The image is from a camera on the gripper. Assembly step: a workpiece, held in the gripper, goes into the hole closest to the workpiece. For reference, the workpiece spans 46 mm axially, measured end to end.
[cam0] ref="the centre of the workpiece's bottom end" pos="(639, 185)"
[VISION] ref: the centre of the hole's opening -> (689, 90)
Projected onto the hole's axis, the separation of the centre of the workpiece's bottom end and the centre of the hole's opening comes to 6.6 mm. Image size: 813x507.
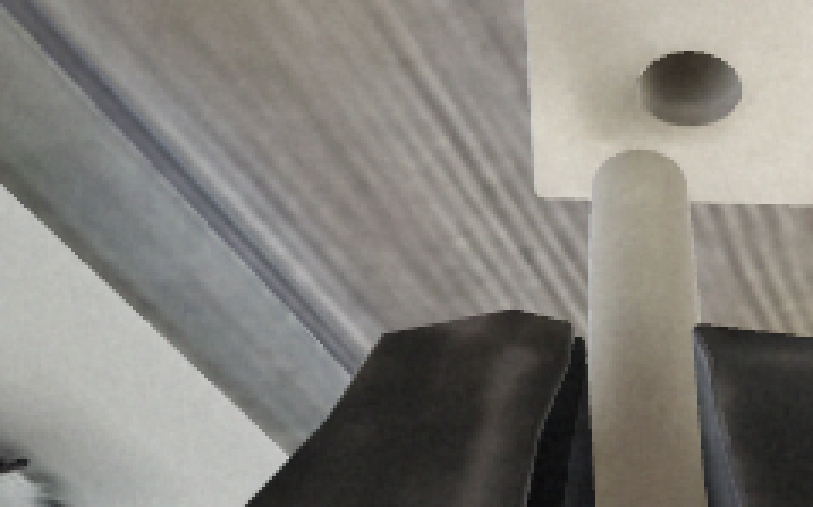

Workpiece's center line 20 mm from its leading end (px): (645, 344)
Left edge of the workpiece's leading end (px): (591, 187)
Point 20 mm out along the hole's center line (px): (700, 266)
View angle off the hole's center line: 43°
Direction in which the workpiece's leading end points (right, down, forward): [0.06, -0.51, 0.86]
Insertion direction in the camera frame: [0.06, -0.67, 0.74]
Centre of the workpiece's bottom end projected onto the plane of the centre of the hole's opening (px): (638, 132)
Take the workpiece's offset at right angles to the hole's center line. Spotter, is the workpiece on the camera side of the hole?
No
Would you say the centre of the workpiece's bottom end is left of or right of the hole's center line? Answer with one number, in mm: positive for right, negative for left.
-4.9
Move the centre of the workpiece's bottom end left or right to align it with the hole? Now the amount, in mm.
Right, 4.9 mm
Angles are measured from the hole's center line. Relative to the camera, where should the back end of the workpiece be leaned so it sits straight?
Away from the camera
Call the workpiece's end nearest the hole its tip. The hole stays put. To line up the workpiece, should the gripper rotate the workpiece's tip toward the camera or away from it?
Rotate the tip 11° toward the camera.
